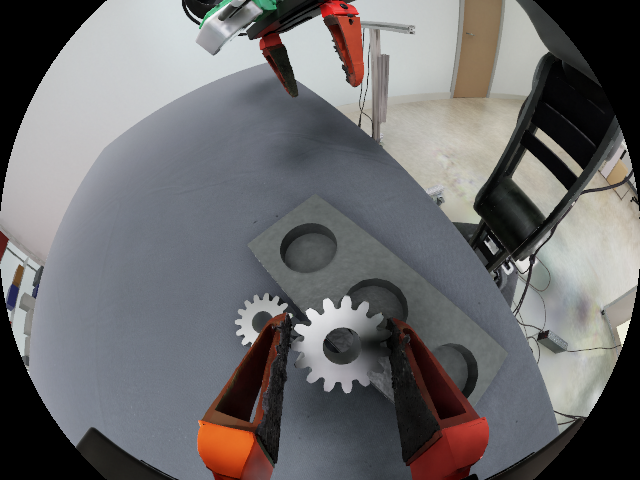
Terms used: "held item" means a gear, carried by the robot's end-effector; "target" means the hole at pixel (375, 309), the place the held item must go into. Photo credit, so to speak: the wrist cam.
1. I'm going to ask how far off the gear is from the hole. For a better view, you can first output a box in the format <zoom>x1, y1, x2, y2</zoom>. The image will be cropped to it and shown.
<zoom>240, 220, 500, 480</zoom>
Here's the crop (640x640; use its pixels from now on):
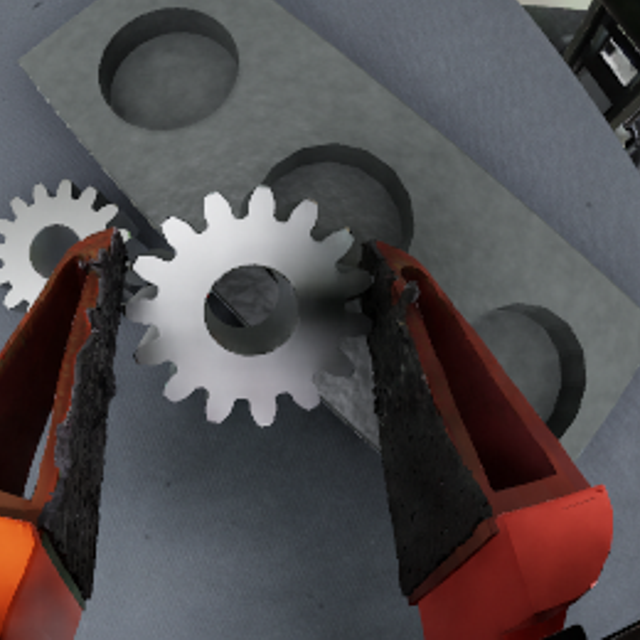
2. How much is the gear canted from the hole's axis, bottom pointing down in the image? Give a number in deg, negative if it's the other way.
-14
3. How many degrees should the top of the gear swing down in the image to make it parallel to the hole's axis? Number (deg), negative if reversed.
-14
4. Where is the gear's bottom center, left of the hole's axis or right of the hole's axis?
Left
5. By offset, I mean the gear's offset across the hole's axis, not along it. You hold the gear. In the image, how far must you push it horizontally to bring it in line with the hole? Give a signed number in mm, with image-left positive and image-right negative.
-23.6 mm
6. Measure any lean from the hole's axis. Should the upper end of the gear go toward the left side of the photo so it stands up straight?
Yes
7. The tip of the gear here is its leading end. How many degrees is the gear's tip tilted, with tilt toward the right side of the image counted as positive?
-6°
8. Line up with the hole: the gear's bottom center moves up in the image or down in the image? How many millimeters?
Up, 21.5 mm
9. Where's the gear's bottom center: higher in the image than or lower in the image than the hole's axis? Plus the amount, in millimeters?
Lower, 21.5 mm
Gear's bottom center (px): x=242, y=292
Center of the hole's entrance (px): x=333, y=220
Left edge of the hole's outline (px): x=249, y=226
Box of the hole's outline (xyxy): [249, 144, 414, 302]
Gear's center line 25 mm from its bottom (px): x=252, y=310
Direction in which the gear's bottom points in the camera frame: [0.02, 0.32, 0.95]
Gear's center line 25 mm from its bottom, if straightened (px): x=235, y=274
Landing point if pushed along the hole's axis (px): x=247, y=305
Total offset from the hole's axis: 32.0 mm
